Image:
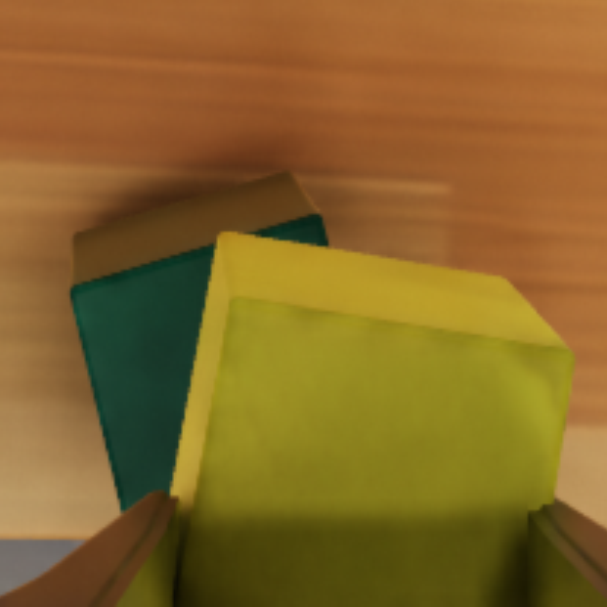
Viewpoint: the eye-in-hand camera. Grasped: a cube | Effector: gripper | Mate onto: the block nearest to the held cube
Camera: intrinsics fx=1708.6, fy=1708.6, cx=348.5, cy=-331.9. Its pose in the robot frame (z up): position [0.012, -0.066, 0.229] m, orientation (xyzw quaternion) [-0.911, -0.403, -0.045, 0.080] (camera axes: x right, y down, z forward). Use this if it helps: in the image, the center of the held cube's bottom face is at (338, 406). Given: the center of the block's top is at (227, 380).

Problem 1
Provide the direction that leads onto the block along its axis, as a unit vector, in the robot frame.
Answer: [0.00, 0.00, -1.00]
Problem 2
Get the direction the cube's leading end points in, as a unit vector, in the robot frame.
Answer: [0.04, 0.02, -1.00]
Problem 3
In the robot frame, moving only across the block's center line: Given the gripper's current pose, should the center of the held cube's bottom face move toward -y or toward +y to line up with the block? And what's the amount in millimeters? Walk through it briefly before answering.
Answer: Move to the right ≈ -9.8 mm, along [0.39, 0.92, 0.00]
Move away from the viewer ≈ 0.5 mm, along [0.92, -0.39, 0.00]
y: -9.8 × 0.92 + 0.5 × -0.39 = -9.2 mm
So: -y, 9.2 mm
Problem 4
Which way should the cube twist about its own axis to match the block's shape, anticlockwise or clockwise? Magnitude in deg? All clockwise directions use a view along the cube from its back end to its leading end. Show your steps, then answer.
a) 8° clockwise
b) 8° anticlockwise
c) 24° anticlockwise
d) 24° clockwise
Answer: Across its leading end, its midline runs from (190, 383) to (484, 429)
Matched to the block, that would run from (191, 449) to (481, 364)
So it's rolled about 24° clockwise
So: c
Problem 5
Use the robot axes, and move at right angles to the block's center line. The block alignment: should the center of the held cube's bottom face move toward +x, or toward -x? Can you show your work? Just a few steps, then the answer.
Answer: Move to the right ≈ -9.8 mm, along [0.39, 0.92, 0.00]
Move away from the viewer ≈ 0.5 mm, along [0.92, -0.39, 0.00]
x: -9.8 × 0.39 + 0.5 × 0.92 = -3.4 mm
So: -x
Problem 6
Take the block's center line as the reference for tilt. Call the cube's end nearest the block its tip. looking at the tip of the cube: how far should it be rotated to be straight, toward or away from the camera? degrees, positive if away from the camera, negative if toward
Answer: -2°
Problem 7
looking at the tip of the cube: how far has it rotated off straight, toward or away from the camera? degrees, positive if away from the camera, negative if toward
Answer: +2°
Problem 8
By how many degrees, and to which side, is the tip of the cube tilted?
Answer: 2° to the right
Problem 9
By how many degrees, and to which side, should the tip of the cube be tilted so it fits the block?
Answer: 2° to the left
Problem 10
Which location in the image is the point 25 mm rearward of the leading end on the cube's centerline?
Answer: (369, 495)
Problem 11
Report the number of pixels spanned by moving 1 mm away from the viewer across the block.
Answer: 9.2
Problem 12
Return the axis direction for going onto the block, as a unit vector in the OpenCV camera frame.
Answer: [-0.15, 0.11, 0.98]
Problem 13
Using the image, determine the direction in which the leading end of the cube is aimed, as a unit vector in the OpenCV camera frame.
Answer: [-0.11, 0.13, 0.99]
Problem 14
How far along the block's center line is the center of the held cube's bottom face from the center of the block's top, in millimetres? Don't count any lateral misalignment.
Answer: 22.9 mm
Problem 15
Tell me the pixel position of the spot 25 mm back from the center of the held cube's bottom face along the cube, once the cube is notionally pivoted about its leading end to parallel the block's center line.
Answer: (380, 500)
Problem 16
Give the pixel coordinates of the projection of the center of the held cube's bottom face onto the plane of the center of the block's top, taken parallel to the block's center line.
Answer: (309, 341)
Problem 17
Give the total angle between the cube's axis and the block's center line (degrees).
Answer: 2°
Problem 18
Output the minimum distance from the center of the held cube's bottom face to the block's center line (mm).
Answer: 9.8 mm
